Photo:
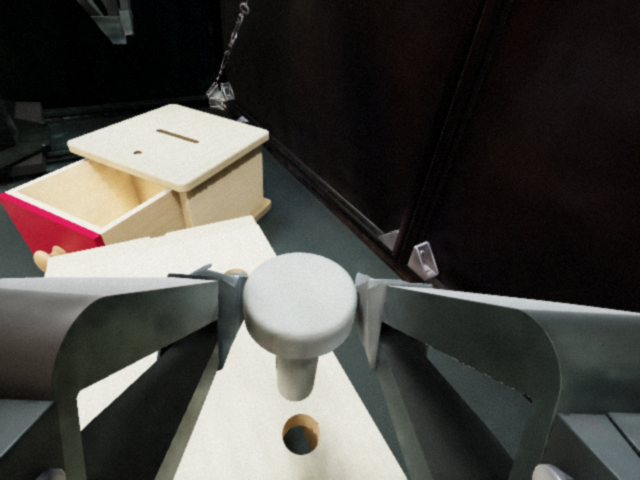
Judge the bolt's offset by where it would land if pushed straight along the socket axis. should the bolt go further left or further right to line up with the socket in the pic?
further right
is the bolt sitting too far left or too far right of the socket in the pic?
too far left
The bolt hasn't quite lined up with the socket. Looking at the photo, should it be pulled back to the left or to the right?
It should be pulled back to the right.
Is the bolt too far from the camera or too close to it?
Too far from the camera, by 10 mm.
